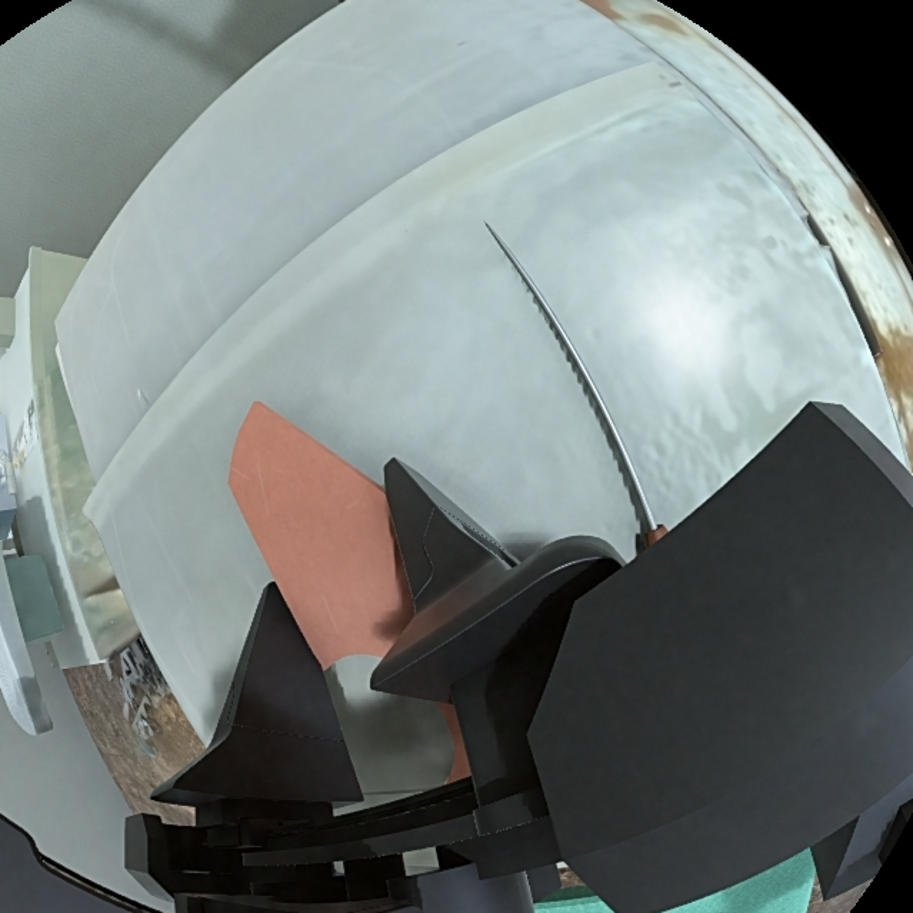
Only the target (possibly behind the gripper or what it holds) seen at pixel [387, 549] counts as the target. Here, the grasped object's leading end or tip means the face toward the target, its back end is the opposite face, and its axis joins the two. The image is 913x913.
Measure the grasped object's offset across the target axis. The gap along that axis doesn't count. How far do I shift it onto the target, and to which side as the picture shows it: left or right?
19.5 mm to the left

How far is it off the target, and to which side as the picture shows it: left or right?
19.5 mm to the right

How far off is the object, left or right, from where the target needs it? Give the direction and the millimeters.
19.5 mm right

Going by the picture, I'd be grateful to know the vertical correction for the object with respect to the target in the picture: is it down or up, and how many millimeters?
Up, 29.8 mm
